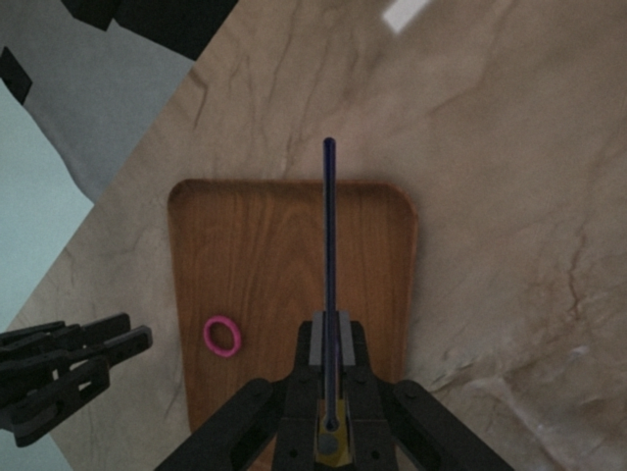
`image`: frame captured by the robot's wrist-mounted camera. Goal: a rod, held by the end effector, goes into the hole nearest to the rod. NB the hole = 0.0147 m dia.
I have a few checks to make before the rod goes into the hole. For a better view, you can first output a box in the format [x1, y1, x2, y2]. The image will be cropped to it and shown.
[290, 341, 420, 471]
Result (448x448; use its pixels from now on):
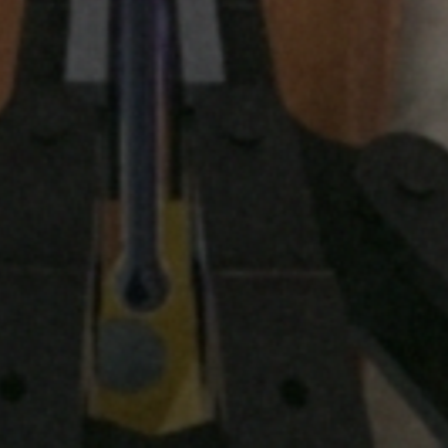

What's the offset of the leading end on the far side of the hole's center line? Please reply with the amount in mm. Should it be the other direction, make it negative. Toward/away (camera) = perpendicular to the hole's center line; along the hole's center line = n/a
-13.5

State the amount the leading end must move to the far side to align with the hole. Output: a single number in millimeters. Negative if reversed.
13.5

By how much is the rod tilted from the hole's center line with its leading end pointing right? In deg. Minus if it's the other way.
2

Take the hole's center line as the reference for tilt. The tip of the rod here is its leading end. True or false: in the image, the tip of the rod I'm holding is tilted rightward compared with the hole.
True

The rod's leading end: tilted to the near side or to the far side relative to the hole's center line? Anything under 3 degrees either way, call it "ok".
ok

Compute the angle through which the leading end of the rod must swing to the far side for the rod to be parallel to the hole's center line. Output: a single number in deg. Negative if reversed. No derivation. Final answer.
0

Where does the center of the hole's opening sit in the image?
[125, 354]

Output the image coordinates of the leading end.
[142, 302]

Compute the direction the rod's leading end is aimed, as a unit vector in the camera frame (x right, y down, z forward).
[0.02, 0.98, 0.21]

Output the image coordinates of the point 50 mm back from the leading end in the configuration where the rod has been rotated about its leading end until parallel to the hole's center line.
[152, 37]
